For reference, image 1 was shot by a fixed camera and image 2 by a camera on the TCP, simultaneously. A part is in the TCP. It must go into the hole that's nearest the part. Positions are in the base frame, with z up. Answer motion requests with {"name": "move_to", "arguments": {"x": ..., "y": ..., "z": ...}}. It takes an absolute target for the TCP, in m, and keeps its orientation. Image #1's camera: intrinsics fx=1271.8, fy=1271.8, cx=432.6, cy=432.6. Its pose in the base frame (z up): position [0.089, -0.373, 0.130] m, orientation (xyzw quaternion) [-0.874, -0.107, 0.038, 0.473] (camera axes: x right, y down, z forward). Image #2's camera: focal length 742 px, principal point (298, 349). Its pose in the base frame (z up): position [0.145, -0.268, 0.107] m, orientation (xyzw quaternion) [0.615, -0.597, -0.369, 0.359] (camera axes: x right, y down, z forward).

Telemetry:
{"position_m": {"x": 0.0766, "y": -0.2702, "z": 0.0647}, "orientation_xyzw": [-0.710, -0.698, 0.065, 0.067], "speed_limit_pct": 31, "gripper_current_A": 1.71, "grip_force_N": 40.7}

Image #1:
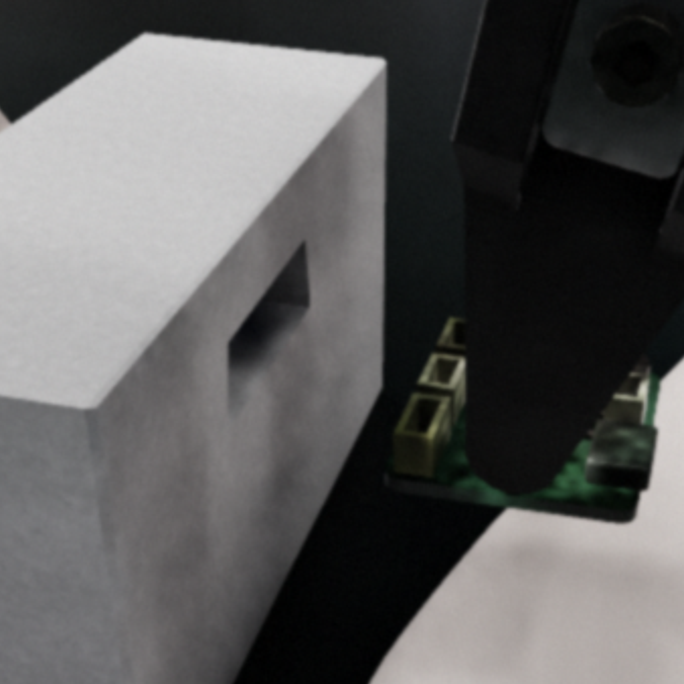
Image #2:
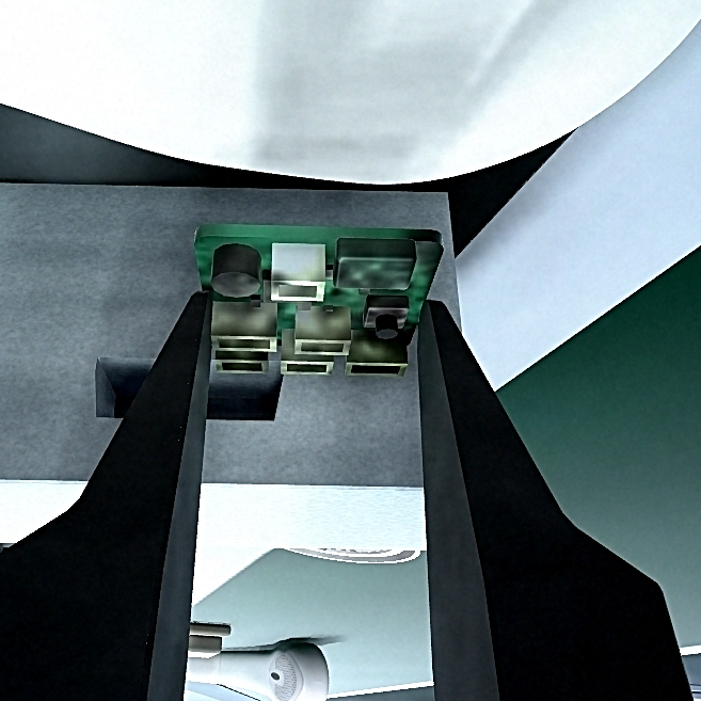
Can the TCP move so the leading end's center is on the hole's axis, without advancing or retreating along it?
{"name": "move_to", "arguments": {"x": 0.0766, "y": -0.2524, "z": 0.0597}}

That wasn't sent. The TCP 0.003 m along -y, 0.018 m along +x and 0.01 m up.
{"name": "move_to", "arguments": {"x": 0.0946, "y": -0.2732, "z": 0.0747}}

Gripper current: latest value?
1.71 A
